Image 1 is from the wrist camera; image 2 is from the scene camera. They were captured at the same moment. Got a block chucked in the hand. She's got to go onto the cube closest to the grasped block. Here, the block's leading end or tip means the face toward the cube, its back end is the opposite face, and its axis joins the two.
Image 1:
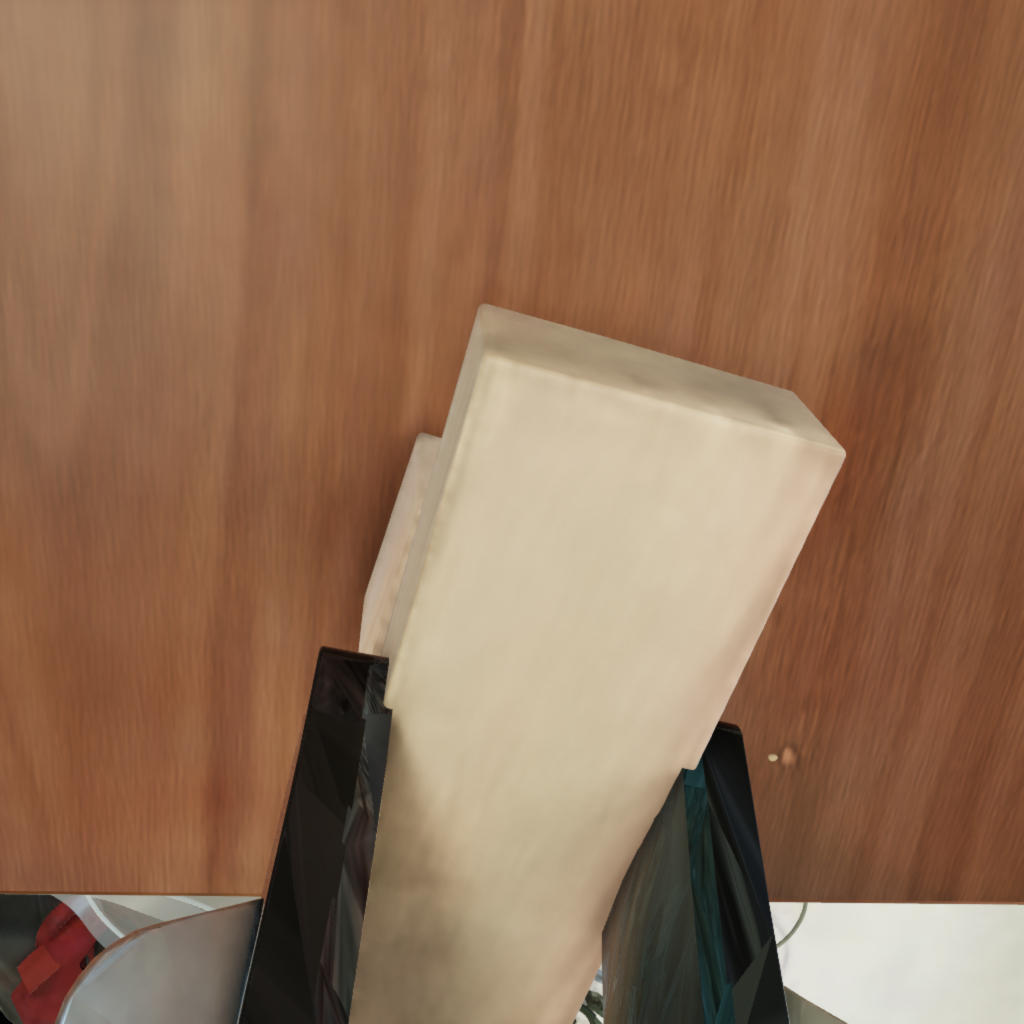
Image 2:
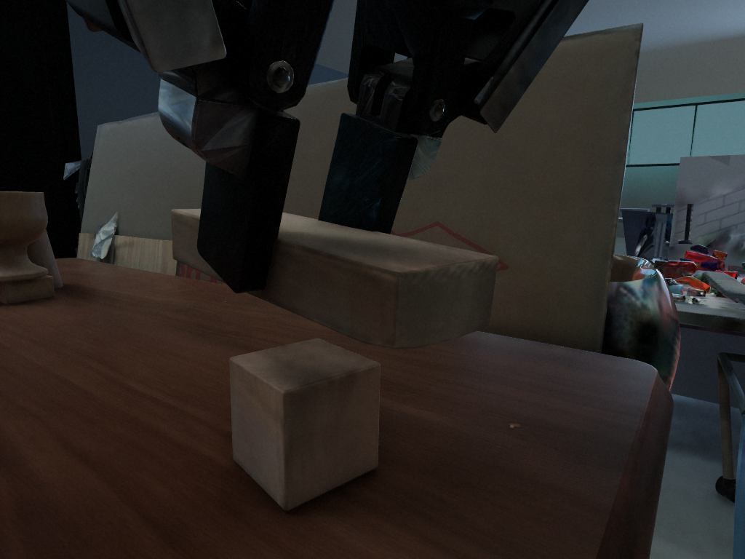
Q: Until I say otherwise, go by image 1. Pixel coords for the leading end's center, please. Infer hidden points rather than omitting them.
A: [499, 734]
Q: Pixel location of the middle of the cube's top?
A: [492, 641]
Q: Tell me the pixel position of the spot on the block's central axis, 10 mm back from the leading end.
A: [503, 801]
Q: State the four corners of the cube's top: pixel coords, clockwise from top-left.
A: [417, 505], [641, 570], [558, 760], [347, 709]
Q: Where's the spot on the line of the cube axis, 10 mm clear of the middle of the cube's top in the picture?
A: [498, 684]
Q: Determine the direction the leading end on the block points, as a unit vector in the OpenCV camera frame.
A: [-0.05, -0.46, 0.89]
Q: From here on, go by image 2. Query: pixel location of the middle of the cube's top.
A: [303, 359]
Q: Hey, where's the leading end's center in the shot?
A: [302, 287]
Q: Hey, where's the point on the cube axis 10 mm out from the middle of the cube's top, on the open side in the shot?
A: [303, 322]
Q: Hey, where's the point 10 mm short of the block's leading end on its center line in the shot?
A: [303, 247]
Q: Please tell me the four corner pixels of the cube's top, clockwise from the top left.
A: [226, 356], [318, 336], [383, 363], [283, 392]
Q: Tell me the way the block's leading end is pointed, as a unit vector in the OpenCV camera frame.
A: [-0.06, 0.97, 0.24]
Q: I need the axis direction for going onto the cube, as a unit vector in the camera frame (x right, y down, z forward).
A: [-0.01, 0.99, 0.17]
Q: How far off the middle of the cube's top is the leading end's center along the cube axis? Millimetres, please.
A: 19.1 mm
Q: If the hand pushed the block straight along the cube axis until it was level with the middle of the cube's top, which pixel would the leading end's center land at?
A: [303, 360]
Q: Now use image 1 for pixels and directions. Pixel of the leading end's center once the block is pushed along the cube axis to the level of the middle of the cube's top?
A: [487, 644]
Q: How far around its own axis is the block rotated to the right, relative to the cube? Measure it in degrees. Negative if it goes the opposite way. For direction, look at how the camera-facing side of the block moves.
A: -4
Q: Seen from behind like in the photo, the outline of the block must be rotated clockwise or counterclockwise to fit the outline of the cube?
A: clockwise
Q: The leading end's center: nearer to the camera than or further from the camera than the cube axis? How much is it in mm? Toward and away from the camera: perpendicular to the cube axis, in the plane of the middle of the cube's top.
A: Further, 0.3 mm
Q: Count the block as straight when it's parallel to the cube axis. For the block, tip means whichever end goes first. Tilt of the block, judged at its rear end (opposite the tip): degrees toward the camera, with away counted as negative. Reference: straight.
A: -4°
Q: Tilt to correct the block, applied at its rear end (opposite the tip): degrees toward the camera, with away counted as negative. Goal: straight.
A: 4°
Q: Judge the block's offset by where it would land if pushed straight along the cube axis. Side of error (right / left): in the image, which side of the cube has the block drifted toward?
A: Left
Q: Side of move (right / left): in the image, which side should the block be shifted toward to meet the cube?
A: Right
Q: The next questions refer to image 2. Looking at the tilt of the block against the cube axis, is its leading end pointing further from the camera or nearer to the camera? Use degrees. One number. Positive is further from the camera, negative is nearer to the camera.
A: 5
